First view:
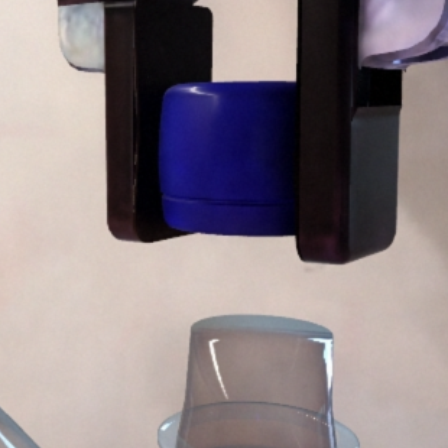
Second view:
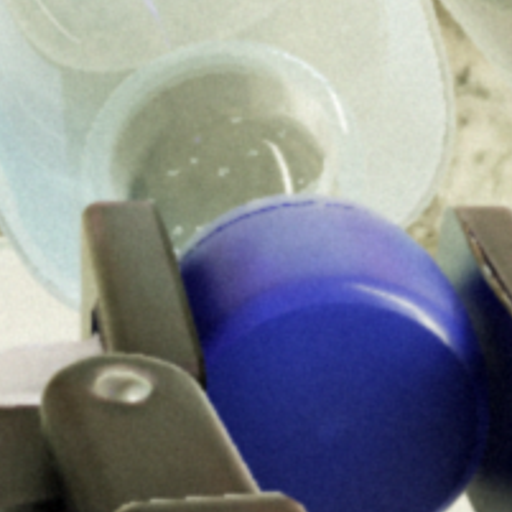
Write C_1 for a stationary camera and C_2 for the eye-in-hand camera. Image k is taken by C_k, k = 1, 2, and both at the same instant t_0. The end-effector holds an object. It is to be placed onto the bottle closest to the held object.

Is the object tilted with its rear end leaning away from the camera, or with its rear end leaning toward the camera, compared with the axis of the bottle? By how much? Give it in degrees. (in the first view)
0°
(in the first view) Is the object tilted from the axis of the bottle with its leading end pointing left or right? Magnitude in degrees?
0°
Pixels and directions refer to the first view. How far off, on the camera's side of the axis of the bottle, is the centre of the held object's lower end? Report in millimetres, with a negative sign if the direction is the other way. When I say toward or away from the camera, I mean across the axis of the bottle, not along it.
-2.7
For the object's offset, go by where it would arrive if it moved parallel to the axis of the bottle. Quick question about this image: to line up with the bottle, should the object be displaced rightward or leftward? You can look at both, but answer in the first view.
It should be displaced rightward.
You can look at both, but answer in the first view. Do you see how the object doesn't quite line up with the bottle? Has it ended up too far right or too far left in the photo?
It's ended up too far left.
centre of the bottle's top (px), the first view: (261, 330)
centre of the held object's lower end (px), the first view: (253, 225)
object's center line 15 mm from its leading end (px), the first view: (256, 129)
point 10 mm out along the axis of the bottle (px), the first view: (263, 269)
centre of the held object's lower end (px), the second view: (292, 322)
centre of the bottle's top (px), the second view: (242, 241)
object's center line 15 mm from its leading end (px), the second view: (317, 396)
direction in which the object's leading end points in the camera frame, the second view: [0.01, -0.41, 0.91]
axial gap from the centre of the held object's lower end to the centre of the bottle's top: 16.7 mm
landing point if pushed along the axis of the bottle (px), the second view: (269, 253)
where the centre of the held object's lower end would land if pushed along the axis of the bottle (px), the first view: (248, 325)
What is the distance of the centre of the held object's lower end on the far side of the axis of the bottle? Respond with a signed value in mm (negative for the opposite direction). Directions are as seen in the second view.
2.3
